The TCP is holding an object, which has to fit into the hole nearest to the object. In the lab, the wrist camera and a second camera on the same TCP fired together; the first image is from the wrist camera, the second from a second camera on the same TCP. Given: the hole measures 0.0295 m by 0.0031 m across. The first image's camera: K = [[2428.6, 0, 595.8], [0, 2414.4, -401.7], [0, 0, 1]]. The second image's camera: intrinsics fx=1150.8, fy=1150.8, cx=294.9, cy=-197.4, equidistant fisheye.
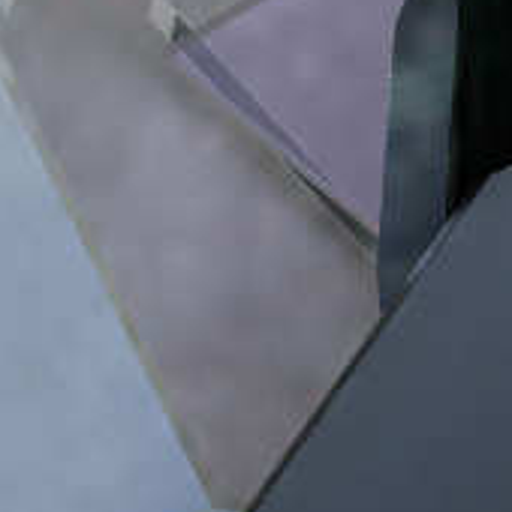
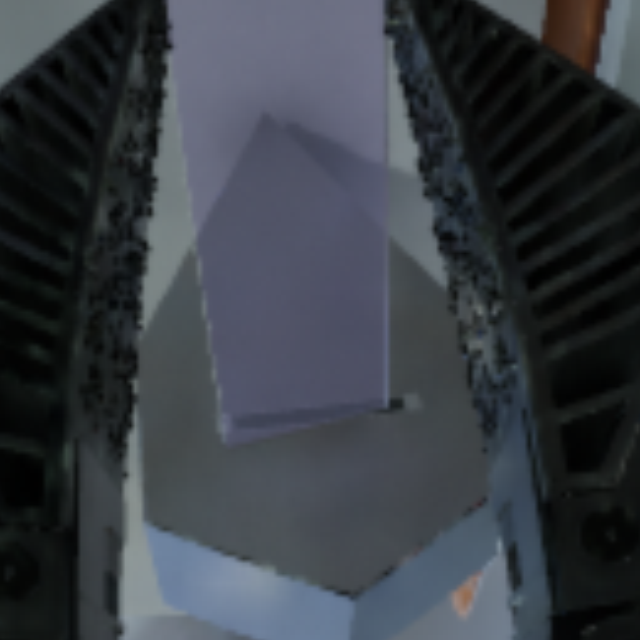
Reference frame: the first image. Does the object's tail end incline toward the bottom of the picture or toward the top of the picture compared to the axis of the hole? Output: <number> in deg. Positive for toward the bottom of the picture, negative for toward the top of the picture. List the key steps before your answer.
Leading end at (277, 147)
10 mm back along its center line: (378, 86)
If it were straight, that would be at (380, 97)
The difference has a component of 11.0 px toward the top of the picture
At about 12.76 px/mm, that's 11.0 / 12.76 = 0.9 mm
Its tail end leans asin(0.9 / 10) = 5° that way, so its leading end points toward the bottom of the picture
So: -5
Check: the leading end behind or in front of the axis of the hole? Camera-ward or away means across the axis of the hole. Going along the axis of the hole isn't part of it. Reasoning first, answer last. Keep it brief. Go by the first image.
The first image: leading end at (277, 147), hole at (282, 143)
The second image: leading end at (308, 427), hole at (319, 414)
Let g be the gap along the axis, d the offset away from the first image's camera, and s the offset downward in the first image
s ≈ 0.1 mm
In the first image it looks -0.5 mm out along the axis: 0.88 g + 0.47 d = -0.5
In the second image it looks -2.4 mm out along the axis: 0.52 g + 0.77 d - 0.36 s = -2.4
Solving: g = 1.7 mm, d = -4.2 mm
So: in front
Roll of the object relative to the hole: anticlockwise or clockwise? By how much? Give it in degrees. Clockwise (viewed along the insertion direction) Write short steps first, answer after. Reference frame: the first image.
Across its leading end, its midline runs from (164, 53) to (380, 233)
Matched to the hole, that would run from (165, 35) to (381, 252)
So it's rolled about 9° anticlockwise
So: anticlockwise, 9°
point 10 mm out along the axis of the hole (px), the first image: (383, 95)
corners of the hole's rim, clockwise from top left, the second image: (231, 416), (402, 395), (405, 410), (233, 430)
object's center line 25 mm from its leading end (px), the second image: (301, 334)
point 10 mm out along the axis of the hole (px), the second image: (319, 383)
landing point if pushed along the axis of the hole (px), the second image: (307, 433)
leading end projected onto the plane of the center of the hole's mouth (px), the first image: (259, 155)
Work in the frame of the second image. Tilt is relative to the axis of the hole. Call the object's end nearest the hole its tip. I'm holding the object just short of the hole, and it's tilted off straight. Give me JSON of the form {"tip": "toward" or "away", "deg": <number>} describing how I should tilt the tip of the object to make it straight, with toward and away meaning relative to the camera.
{"tip": "away", "deg": 5}
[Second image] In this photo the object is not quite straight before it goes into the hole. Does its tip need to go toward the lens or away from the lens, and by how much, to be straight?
Away from the lens, 5°
